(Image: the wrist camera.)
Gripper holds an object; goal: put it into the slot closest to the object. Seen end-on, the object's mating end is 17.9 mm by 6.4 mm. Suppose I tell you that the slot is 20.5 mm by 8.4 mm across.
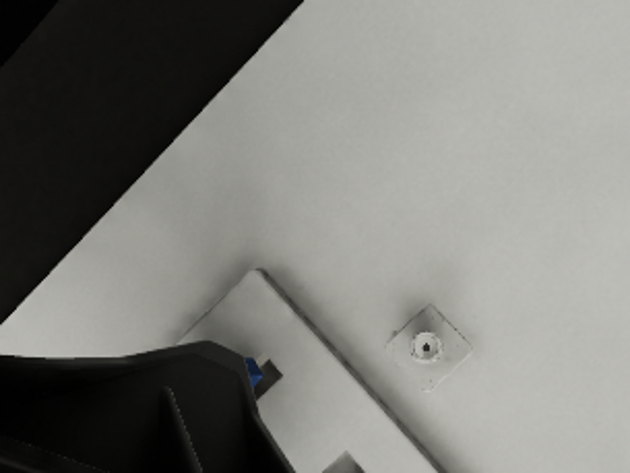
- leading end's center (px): (241, 387)
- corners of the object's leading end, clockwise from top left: (253, 357), (264, 374), (231, 416), (221, 399)
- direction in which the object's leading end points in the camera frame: [0.70, 0.02, 0.71]
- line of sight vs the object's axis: 46°
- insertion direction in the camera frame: [0.28, 0.01, 0.96]
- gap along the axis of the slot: 5 mm
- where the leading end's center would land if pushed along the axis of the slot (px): (247, 386)
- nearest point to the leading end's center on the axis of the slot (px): (243, 388)
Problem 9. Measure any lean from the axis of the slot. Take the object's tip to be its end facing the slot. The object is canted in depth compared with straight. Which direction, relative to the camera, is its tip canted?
Toward the camera
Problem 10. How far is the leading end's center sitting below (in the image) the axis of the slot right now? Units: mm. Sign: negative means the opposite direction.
0
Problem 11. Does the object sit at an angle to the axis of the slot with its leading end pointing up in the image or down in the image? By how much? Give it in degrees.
down, 4°
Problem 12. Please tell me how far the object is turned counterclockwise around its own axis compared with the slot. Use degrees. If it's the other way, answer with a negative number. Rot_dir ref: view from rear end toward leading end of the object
0
